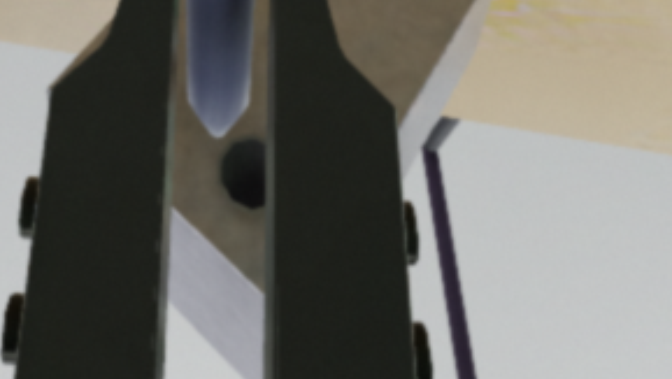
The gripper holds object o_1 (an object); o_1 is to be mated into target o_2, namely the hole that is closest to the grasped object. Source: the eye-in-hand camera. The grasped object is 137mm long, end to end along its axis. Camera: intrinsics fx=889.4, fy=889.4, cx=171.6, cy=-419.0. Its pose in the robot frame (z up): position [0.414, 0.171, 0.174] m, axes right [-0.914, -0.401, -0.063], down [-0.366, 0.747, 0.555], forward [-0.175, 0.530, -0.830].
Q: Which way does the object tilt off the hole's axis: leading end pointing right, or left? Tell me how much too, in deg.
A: 0°

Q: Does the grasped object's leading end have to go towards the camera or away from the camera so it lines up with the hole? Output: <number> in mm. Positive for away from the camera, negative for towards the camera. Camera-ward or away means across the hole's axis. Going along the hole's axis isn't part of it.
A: 2.4

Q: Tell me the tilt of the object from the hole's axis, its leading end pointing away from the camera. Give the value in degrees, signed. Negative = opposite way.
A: -1

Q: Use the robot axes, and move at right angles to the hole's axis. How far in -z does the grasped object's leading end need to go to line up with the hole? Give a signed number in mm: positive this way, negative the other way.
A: 2.1

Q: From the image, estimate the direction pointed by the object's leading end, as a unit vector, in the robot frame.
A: [-0.42, 0.91, 0.01]

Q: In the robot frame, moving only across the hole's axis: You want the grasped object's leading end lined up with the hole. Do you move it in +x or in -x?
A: -x

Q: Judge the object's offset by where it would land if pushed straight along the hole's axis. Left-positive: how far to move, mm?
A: -6.9 mm

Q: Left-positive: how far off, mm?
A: 6.9 mm
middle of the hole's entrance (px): [252, 172]
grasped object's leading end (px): [217, 127]
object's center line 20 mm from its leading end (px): [219, 68]
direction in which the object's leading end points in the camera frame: [0.02, 0.84, 0.55]
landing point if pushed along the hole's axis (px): [216, 182]
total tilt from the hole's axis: 1°
